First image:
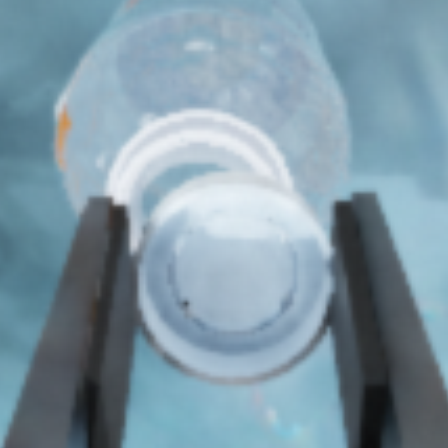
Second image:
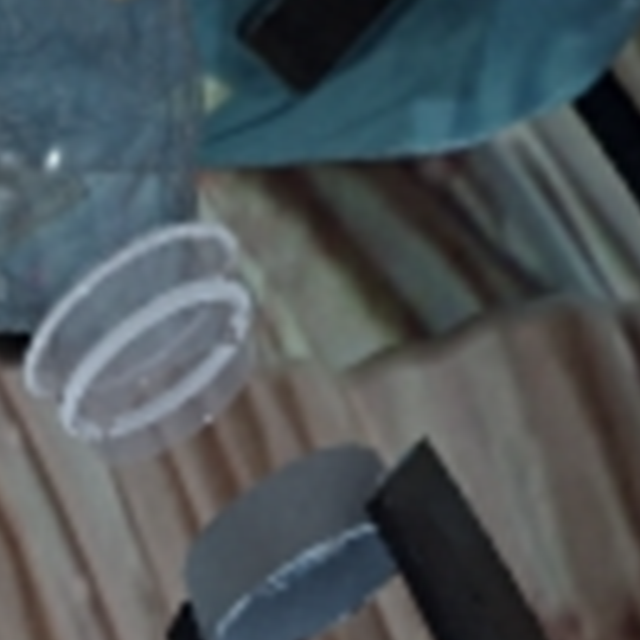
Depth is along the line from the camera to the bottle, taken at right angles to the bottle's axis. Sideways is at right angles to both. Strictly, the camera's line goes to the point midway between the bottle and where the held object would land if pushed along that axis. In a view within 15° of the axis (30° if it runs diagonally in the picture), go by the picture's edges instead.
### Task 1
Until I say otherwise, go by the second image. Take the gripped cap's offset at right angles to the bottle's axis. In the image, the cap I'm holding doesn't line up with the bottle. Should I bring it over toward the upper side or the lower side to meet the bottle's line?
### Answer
lower
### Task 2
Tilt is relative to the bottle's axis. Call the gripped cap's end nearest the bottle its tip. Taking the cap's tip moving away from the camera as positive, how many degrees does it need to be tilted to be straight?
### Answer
-5°
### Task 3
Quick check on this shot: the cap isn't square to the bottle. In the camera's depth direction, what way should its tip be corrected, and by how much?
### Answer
Toward the camera, 5°
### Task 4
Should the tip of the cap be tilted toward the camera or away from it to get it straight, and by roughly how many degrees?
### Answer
Toward the camera, 5°
